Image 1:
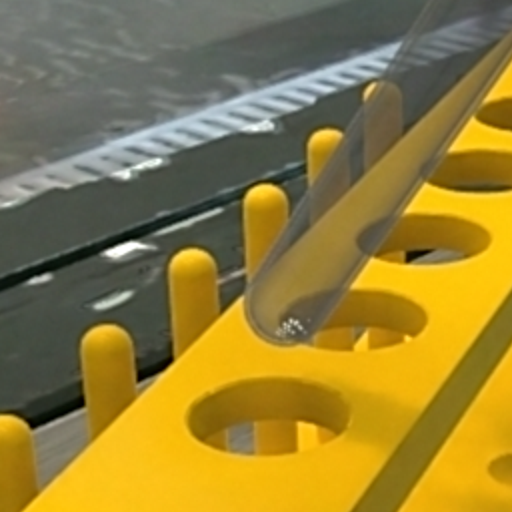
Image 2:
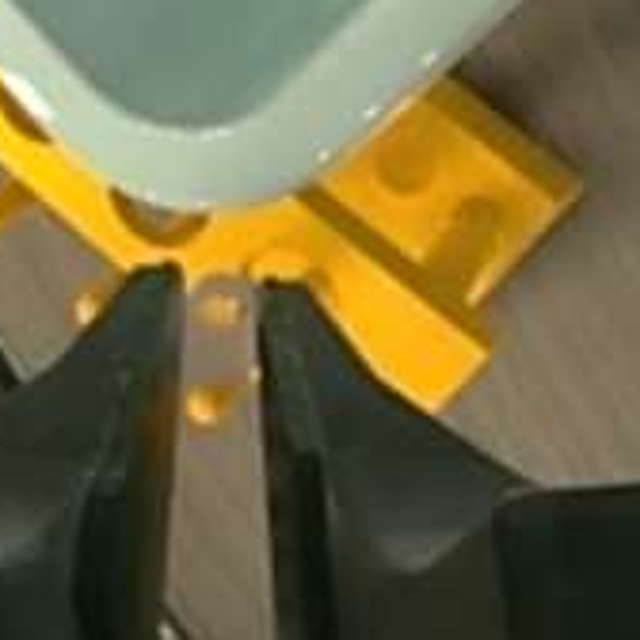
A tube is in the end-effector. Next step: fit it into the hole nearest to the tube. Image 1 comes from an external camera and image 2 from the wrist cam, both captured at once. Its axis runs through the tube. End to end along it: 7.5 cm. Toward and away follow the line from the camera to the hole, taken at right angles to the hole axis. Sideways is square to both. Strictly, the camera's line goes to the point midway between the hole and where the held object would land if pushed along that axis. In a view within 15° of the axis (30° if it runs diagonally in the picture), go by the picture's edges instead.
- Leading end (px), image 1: [267, 331]
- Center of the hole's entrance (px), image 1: [268, 414]
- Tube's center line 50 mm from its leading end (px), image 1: [451, 58]
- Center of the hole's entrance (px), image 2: [287, 303]
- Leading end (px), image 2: [221, 301]
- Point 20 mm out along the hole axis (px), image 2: [243, 352]
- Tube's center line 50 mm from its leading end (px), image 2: [219, 322]
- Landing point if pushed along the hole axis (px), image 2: [237, 284]
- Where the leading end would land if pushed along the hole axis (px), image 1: [269, 379]

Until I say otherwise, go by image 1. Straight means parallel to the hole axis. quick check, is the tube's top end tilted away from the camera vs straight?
no

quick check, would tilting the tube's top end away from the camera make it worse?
no

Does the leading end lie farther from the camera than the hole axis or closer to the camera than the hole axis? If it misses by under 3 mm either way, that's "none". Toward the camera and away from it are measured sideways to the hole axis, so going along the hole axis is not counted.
Farther

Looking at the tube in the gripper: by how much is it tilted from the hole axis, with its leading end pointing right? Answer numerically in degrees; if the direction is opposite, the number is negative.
-28

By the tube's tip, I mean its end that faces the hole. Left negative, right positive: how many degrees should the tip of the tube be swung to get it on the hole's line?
28°

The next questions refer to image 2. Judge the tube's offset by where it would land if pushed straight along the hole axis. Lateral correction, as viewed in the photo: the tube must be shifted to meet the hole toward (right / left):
Right

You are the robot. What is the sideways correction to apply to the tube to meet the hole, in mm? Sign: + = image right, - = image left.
+9 mm

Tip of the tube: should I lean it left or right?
Right.
